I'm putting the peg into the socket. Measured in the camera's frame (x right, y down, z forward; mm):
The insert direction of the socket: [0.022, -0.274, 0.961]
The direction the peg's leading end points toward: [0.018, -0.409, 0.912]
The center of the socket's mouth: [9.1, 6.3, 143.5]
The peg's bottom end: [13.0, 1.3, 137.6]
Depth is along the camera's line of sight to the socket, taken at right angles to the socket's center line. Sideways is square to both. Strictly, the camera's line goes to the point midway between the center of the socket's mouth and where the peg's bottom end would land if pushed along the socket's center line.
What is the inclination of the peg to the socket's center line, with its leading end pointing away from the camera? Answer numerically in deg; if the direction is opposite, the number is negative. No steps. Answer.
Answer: -8

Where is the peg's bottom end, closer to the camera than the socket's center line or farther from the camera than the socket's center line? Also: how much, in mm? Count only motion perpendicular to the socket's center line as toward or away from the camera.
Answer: 6 mm closer

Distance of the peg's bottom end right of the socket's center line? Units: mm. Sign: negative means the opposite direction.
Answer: +5
